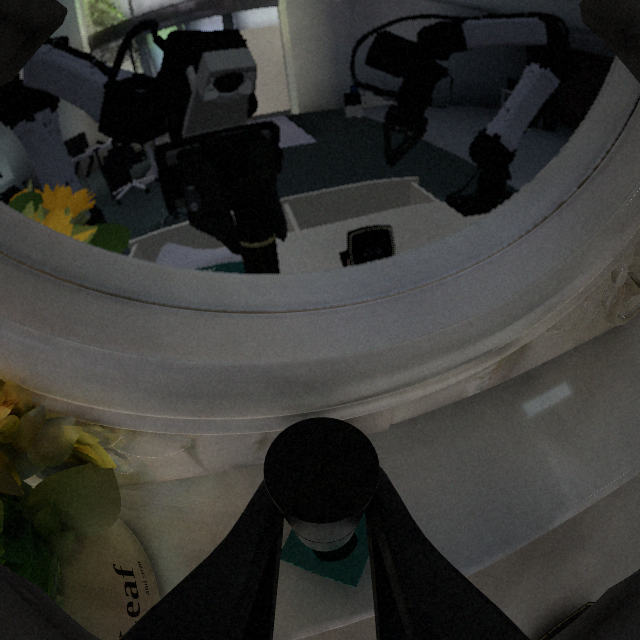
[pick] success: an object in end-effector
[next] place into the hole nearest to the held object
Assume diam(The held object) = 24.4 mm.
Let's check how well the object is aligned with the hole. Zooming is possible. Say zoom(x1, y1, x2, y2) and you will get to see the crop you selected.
zoom(250, 460, 390, 600)
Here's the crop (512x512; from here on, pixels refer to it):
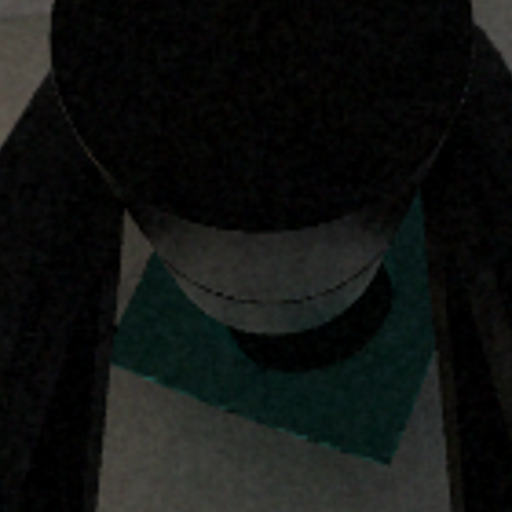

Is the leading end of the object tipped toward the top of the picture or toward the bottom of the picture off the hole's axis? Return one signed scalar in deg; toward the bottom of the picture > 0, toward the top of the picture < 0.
0

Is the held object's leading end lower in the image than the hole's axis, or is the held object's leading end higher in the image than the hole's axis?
Higher

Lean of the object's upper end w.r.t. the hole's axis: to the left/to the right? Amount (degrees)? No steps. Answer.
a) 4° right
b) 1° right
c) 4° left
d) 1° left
a

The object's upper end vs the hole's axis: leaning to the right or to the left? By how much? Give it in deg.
4° right

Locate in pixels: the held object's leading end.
(274, 232)

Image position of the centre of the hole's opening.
(295, 278)

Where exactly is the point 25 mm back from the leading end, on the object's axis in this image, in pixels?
(271, 190)

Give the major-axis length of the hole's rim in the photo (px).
201

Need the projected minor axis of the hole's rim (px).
184

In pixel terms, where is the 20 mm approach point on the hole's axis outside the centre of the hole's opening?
(284, 257)

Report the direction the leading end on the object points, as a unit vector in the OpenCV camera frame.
[0.02, 0.71, 0.70]

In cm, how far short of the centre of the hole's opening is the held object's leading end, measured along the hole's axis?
Can't tell exactly when looking along the axis: roughly 1.50 to 3.20 cm. A side view would settle it.

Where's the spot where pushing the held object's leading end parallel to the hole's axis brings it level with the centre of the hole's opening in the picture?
(285, 255)
